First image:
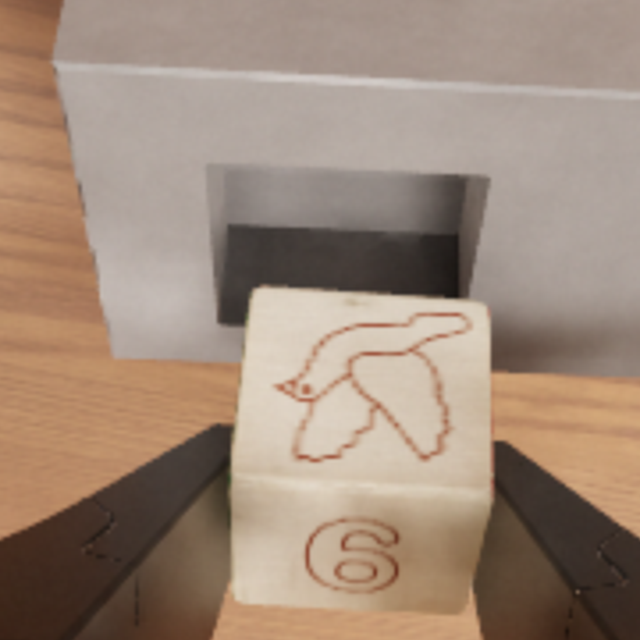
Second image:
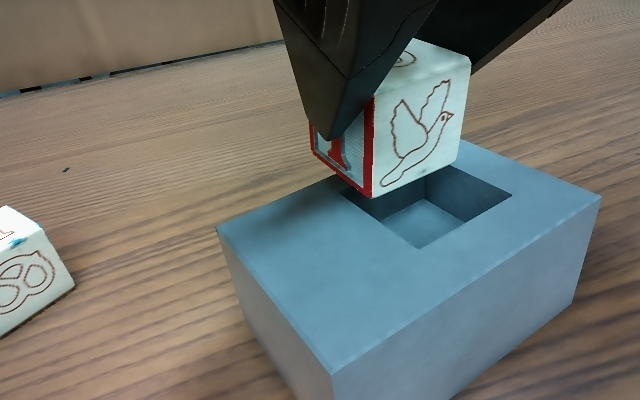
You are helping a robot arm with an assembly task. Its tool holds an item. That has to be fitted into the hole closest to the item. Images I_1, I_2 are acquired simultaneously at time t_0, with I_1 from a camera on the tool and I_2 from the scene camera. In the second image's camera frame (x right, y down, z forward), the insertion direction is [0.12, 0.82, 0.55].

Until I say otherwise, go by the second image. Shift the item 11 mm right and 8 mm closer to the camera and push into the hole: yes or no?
No. Swing the item's rear end 4° left and 3° farther from the camera, pivoting on its leading end. Then make that move, and slide it straight in.
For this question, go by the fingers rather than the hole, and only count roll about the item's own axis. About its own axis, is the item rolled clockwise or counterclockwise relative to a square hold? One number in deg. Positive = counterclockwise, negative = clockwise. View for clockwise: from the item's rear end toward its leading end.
-1
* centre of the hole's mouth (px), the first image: (344, 256)
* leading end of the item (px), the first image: (364, 361)
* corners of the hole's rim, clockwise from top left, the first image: (204, 162), (491, 176), (461, 334), (217, 325)
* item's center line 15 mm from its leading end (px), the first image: (359, 453)
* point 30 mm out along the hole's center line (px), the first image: (337, 460)
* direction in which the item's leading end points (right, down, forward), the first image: [0.02, -0.79, 0.61]
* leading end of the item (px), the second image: (381, 158)
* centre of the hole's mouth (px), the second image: (421, 193)
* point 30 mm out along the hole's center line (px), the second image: (423, 90)
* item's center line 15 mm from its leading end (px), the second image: (383, 110)
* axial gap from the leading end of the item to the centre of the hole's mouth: 7 mm
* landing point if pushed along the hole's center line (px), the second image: (382, 180)
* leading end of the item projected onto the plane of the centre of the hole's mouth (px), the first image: (365, 316)
